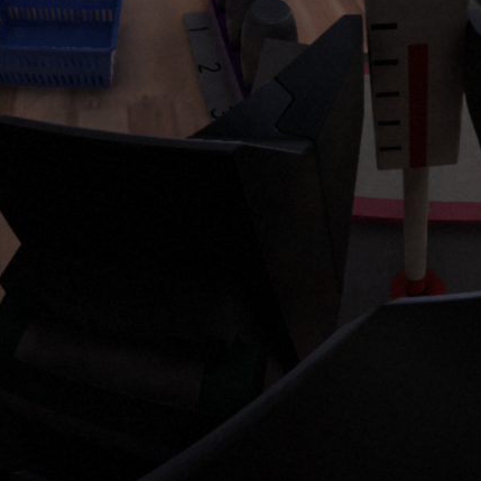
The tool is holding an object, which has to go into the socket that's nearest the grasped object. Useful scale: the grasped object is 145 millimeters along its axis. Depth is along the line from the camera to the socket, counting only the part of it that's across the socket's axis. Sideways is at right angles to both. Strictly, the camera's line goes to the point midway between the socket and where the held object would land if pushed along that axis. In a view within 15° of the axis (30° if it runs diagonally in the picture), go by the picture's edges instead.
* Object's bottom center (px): (415, 290)
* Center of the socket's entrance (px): (418, 289)
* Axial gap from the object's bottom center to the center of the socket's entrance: 0.68 cm
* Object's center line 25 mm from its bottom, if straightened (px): (431, 264)
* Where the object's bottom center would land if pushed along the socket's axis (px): (411, 296)

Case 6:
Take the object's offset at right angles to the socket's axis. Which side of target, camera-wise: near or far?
Near.

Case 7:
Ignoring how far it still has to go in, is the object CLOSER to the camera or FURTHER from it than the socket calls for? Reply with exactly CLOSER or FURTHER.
CLOSER

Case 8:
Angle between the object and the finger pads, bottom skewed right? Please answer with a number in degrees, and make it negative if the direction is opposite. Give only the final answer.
1

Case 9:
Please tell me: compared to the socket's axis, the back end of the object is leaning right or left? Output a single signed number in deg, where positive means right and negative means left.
-12

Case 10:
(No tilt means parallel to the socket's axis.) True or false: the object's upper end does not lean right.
true
